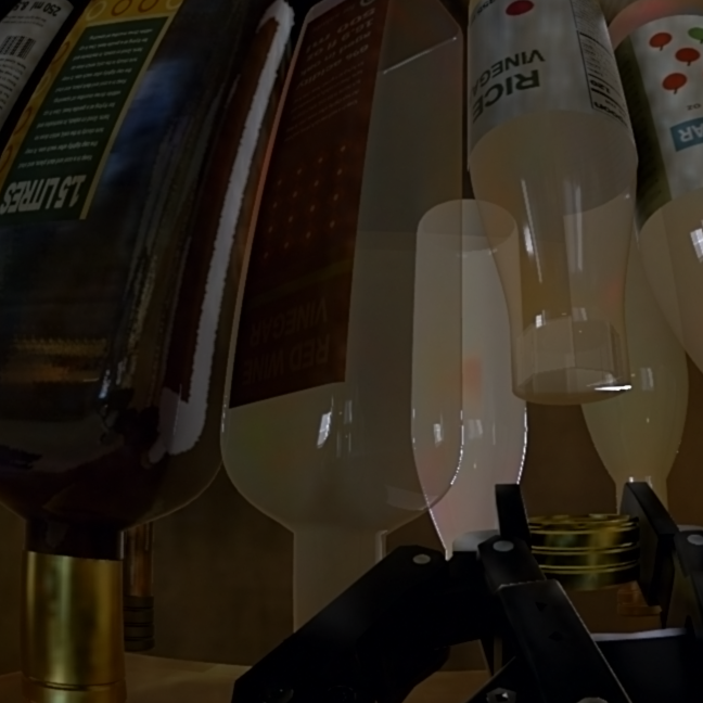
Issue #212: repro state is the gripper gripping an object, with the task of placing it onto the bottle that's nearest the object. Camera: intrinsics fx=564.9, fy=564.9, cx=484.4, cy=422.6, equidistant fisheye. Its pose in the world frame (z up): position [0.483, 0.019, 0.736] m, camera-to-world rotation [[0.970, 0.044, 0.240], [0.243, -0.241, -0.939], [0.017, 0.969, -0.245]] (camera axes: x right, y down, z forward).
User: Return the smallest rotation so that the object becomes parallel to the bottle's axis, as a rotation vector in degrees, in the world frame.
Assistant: [-8, -2, 0]

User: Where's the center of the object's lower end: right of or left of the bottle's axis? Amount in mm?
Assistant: 0 mm

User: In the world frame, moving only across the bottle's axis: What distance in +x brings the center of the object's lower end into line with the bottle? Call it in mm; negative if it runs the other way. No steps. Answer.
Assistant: -6

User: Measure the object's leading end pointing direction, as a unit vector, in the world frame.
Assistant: [-0.04, 0.13, -0.99]

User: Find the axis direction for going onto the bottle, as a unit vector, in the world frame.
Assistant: [0.00, 0.00, -1.00]

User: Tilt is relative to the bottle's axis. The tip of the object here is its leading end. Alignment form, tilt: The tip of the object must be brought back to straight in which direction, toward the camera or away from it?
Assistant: The tip must be brought back 8° away from the camera.

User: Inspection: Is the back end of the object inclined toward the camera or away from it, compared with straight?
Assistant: The back end is inclined 8° away from the camera.

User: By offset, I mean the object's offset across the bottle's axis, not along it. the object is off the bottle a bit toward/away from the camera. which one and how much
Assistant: away, 15 mm

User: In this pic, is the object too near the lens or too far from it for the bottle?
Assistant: Too far
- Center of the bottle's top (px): [571, 388]
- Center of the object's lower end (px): [578, 518]
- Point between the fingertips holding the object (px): [570, 512]
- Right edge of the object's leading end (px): [639, 516]
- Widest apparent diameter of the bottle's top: 120 px
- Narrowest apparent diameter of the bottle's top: 36 px
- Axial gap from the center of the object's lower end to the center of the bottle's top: 34 mm
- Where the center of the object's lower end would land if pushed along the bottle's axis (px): [573, 403]
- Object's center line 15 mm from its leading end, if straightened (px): [580, 571]
